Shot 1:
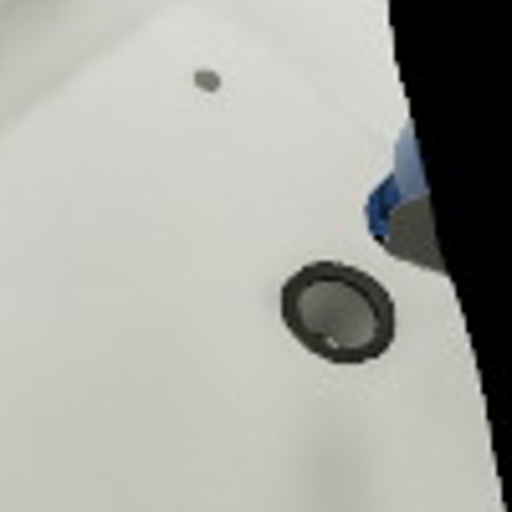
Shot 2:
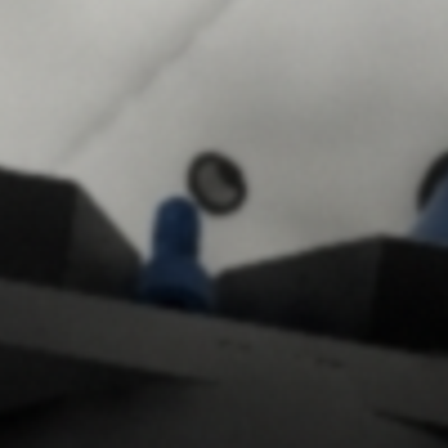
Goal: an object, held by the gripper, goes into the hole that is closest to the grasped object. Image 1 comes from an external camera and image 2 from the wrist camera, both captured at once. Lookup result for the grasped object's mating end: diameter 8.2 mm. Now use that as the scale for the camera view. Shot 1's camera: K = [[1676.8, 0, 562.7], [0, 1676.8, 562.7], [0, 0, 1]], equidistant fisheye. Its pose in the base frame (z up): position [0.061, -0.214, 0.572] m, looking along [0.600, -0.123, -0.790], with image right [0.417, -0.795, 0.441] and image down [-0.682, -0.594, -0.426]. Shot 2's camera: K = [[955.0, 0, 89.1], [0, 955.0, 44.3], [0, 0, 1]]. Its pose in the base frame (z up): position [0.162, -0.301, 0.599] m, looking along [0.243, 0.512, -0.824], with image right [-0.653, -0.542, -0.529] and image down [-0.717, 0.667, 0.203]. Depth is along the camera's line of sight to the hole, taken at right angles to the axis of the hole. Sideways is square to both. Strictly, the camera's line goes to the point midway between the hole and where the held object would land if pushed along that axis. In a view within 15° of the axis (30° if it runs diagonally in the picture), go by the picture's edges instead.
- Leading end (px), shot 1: [405, 217]
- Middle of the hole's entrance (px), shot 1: [339, 312]
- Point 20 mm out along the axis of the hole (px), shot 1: [412, 197]
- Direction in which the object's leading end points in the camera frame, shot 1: [-0.34, 0.00, 0.94]
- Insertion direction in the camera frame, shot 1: [-0.44, 0.43, 0.79]
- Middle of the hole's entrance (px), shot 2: [215, 184]
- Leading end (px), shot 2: [177, 216]
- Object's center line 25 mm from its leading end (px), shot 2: [172, 304]
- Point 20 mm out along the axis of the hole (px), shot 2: [168, 220]
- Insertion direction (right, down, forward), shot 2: [0.53, -0.20, 0.82]
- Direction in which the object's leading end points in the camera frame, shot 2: [0.12, -0.38, 0.92]
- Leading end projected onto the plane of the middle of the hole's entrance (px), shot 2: [218, 184]
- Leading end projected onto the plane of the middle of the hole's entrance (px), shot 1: [341, 317]
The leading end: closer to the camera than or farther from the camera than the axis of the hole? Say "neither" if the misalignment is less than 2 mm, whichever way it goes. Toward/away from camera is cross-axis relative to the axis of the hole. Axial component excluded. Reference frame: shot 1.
neither
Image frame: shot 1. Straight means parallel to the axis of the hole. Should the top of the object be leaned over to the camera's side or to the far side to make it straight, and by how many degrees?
To the far side, 26 degrees.
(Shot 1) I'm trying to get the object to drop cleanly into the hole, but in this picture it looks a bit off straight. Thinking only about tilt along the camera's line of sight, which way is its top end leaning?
Toward the camera
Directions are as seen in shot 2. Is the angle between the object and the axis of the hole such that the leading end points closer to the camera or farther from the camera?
Farther
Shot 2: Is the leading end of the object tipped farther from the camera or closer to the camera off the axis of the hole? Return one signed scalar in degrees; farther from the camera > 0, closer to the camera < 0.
12
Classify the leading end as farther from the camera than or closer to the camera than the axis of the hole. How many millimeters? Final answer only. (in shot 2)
Closer, 0.5 mm
